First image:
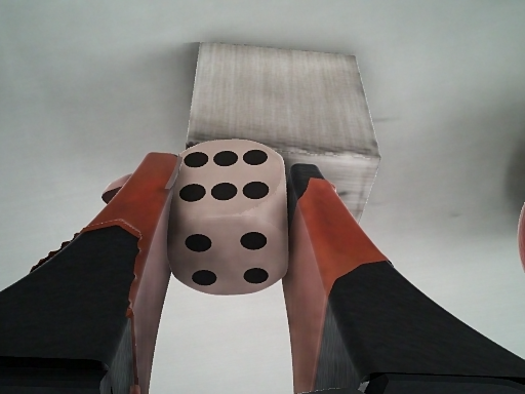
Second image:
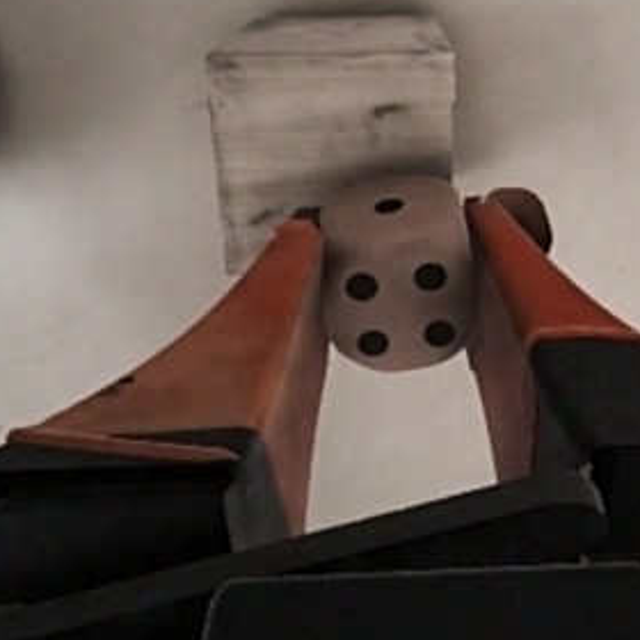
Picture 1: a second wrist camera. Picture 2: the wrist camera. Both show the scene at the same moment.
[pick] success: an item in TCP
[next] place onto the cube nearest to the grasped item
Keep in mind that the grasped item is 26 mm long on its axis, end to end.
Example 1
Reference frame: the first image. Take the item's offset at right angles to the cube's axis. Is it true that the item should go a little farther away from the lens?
Yes

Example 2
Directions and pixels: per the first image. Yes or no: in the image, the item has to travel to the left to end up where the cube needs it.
No

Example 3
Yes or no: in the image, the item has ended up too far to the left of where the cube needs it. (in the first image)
Yes

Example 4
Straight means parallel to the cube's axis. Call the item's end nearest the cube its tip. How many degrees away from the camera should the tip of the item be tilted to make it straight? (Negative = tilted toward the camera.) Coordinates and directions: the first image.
-2°

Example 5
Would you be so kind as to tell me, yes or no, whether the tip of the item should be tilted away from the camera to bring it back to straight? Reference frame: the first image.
No

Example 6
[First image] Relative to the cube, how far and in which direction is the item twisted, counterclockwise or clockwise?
It's twisted 8° counterclockwise.

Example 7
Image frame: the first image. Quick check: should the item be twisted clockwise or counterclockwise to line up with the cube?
clockwise
